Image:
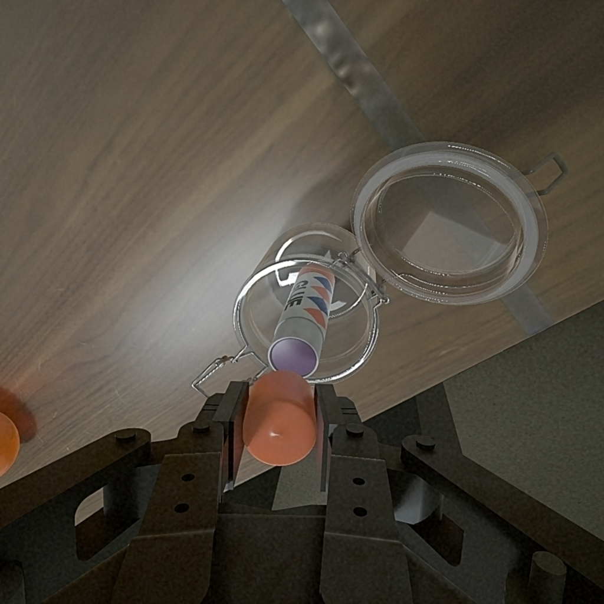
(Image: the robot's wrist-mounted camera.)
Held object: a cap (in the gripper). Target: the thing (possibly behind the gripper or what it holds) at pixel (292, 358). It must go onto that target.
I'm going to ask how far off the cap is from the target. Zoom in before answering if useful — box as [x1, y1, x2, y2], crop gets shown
[190, 340, 370, 520]
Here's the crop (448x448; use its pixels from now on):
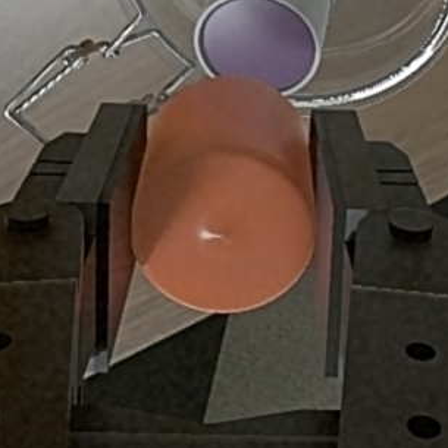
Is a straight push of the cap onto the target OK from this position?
Not yet. Swing the cap's tail end 6° left and 15° away from the camera, pivoting on its leading end. Then push it straight on.
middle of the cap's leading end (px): [228, 151]
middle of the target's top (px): [256, 47]
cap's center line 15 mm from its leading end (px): [225, 198]
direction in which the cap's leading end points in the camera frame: [-0.02, -0.23, 0.97]
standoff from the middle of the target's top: 30.5 mm
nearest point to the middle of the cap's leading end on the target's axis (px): [225, 151]
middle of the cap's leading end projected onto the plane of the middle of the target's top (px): [258, 46]
